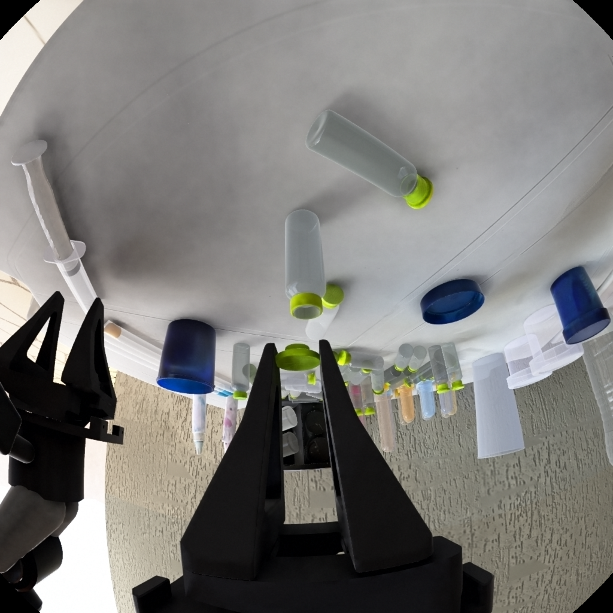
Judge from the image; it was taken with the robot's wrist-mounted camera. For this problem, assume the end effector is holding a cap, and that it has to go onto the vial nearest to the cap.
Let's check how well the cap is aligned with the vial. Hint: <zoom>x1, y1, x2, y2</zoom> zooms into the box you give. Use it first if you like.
<zoom>200, 250, 330, 380</zoom>
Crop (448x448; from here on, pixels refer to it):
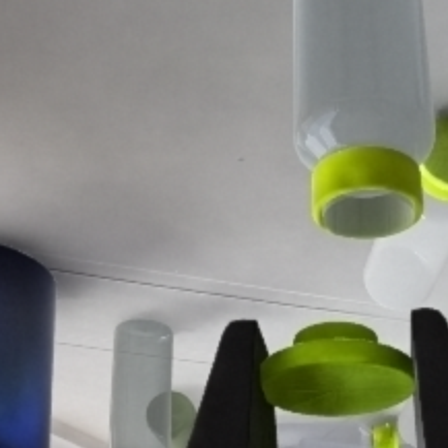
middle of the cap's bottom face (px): (335, 337)
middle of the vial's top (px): (368, 214)
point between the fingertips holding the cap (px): (336, 332)
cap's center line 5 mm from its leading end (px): (337, 378)
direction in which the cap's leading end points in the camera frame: [-0.05, -0.85, 0.53]
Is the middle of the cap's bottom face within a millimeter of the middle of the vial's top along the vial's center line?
no
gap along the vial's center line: 18.6 mm
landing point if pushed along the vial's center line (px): (330, 195)
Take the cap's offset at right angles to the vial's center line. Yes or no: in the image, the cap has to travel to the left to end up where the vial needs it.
No
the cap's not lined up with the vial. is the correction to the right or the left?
to the right
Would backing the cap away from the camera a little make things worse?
No
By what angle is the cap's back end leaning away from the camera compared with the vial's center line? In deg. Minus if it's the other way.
-2
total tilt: 2 deg
